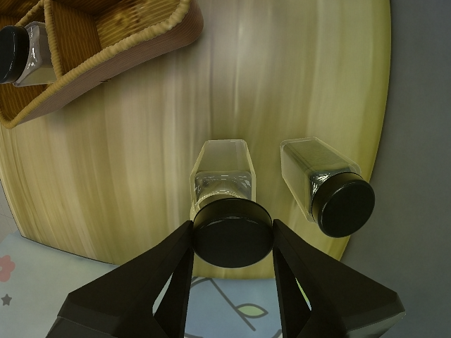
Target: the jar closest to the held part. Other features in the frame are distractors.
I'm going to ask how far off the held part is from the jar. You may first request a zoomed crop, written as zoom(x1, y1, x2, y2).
zoom(150, 110, 300, 260)
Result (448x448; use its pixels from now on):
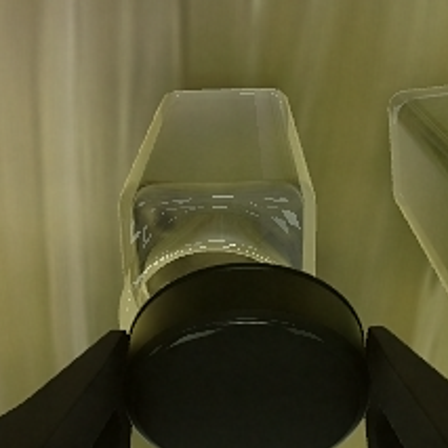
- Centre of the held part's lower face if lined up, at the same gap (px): [215, 344]

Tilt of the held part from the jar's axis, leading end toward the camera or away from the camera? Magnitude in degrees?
Toward, 8°
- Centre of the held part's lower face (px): [246, 353]
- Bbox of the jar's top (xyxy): [118, 237, 315, 400]
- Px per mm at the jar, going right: 5.3
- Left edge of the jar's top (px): [117, 322]
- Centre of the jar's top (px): [216, 325]
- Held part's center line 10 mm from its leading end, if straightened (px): [246, 388]

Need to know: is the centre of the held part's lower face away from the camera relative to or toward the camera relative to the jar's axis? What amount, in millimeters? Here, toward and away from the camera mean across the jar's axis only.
Away, 2.0 mm
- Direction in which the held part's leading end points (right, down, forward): [0.01, -0.50, 0.87]
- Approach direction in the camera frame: [0.02, -0.37, 0.93]
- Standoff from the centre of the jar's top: 6.1 mm
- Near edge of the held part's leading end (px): [250, 260]
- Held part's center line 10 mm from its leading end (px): [246, 394]
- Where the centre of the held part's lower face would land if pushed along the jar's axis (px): [245, 334]
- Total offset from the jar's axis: 6.1 mm
